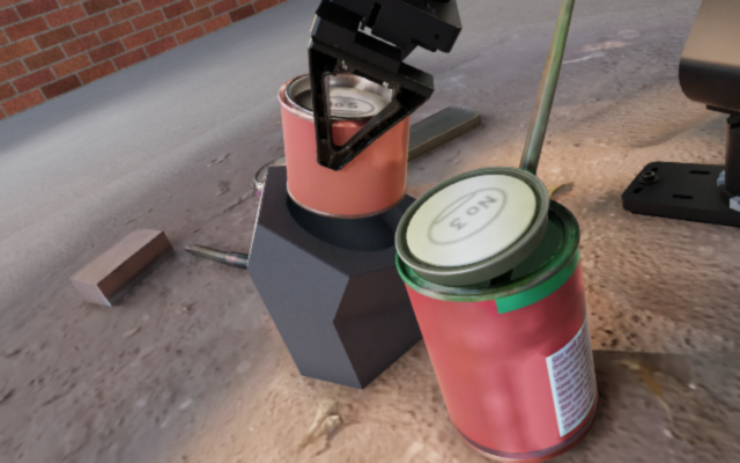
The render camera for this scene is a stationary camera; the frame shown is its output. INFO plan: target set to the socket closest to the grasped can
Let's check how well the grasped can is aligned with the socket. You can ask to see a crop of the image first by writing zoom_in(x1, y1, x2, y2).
zoom_in(220, 30, 490, 300)
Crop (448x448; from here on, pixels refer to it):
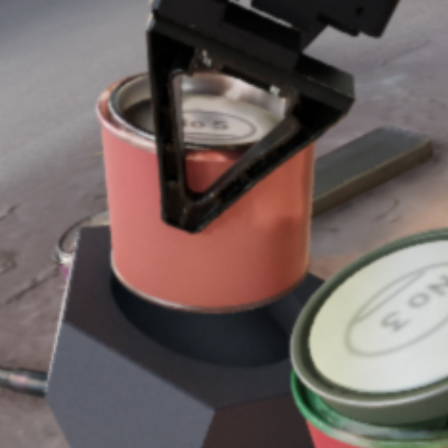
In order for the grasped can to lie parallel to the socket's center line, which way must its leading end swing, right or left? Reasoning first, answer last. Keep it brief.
Leading end at [211, 256]
50 mm back along its center line: [211, 142]
If it were straight, that would be at [246, 147]
The difference has a component of 35.4 px left
At about 2.69 px/mm, that's 35.4 / 2.69 = 13.2 mm
Its rear end leans asin(13.2 / 50) = 15° that way, so its leading end points right
So: left
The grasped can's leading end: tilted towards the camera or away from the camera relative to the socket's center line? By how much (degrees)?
away, 2 deg
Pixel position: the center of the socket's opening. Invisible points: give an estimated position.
[211, 299]
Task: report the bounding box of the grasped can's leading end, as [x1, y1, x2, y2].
[111, 209, 310, 313]
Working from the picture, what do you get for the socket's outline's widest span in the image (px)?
206 px
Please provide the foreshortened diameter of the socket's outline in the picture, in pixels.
113 px
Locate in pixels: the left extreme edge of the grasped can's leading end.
[114, 246]
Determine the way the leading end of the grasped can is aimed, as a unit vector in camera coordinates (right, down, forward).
[-0.03, 0.80, 0.60]
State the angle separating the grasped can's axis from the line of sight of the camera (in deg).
58 deg
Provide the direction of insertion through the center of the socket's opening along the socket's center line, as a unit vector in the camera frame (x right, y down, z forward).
[-0.29, 0.76, 0.58]
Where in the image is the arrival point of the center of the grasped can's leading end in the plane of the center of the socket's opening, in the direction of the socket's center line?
[198, 295]
